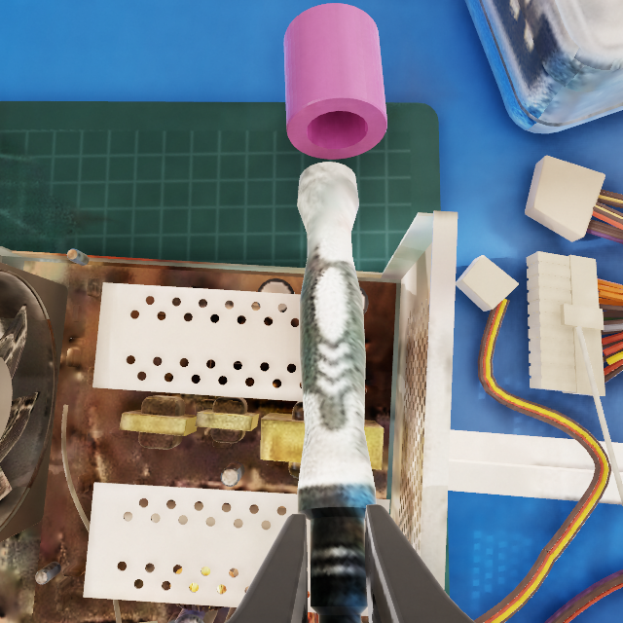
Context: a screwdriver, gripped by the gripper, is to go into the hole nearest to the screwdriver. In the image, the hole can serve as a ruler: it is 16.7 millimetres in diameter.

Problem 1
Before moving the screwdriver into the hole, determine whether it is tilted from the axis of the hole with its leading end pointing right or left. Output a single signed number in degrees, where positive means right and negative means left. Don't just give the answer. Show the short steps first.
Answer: Leading end at [327, 178]
50 mm back along its center line: [331, 355]
If it were straight, that would be at [338, 363]
The difference has a component of 5.6 px left
At about 4.32 px/mm, that's 5.6 / 4.32 = 1.3 mm
Its back end leans asin(1.3 / 50) = 1° that way, so its leading end points right
Final answer: +1
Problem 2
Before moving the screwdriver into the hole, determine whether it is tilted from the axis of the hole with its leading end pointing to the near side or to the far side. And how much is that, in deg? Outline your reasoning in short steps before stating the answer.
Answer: If it were straight, the screwdriver would be seen about 58° from end-on
It's seen about 51° from end-on
Its back end leans 58 - 51 = 7° to the near side, so its leading end points to the far side
Final answer: 7 deg to the far side
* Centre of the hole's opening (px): [337, 131]
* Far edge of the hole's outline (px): [337, 149]
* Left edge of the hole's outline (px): [306, 133]
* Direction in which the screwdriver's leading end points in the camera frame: [-0.01, -0.90, 0.44]
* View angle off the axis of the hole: 54 deg
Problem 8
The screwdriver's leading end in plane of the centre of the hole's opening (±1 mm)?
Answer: No
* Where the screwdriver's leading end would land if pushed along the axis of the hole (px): [324, 131]
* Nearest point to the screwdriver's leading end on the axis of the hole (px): [340, 177]
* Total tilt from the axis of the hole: 7 deg
